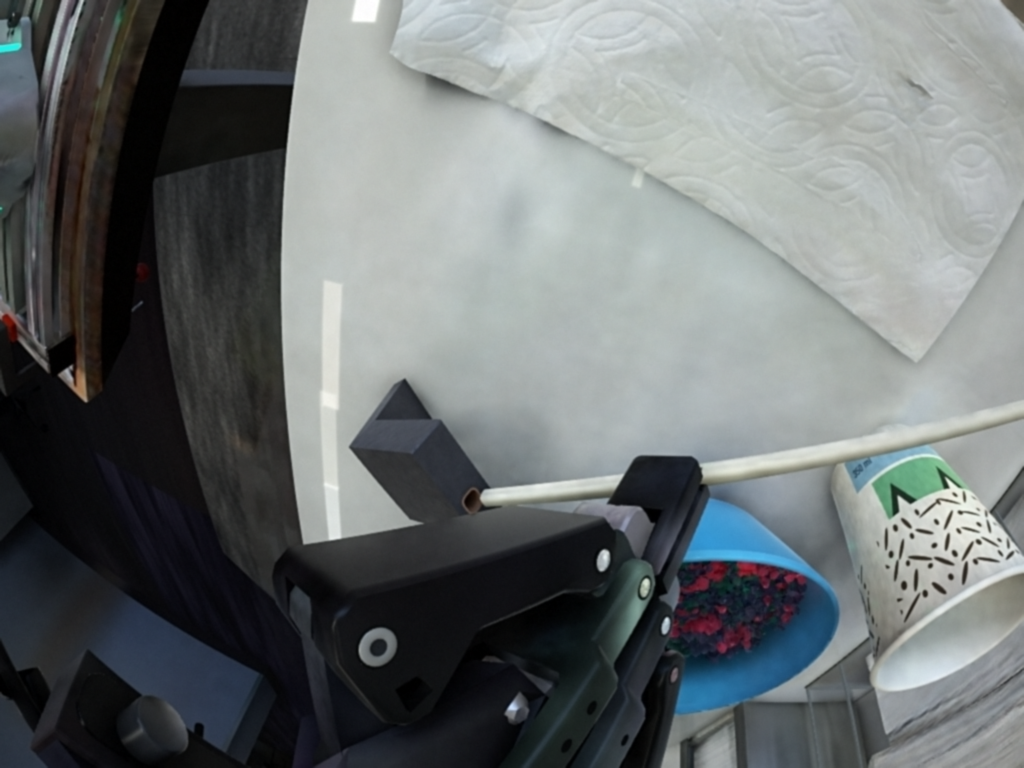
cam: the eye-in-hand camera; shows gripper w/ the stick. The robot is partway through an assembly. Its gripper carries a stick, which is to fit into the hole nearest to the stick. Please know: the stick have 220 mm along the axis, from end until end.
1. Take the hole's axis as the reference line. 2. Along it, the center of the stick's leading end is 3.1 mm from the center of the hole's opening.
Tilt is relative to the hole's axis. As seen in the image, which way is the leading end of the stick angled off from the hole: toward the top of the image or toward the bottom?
bottom

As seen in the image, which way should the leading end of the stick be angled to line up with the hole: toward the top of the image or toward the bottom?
top

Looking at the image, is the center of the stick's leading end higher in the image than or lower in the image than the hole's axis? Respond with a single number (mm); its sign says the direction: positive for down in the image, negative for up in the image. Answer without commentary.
-1.9

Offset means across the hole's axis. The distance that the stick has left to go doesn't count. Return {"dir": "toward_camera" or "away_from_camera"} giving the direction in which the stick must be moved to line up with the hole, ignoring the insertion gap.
{"dir": "toward_camera"}

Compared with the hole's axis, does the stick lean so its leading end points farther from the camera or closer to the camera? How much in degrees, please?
Closer, 6°

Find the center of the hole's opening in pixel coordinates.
(472, 501)

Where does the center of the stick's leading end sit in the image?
(484, 498)

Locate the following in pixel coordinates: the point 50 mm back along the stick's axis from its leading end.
(606, 487)

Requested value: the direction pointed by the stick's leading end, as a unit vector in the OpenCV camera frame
[-0.79, 0.20, 0.57]

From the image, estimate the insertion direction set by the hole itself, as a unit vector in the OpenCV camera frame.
[-0.71, 0.06, 0.70]

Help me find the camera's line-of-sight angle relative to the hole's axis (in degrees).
41°

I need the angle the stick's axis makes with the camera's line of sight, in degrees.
50°

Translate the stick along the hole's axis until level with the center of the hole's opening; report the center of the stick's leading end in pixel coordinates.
(479, 497)

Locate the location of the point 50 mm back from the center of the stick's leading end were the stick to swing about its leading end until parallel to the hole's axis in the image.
(595, 514)
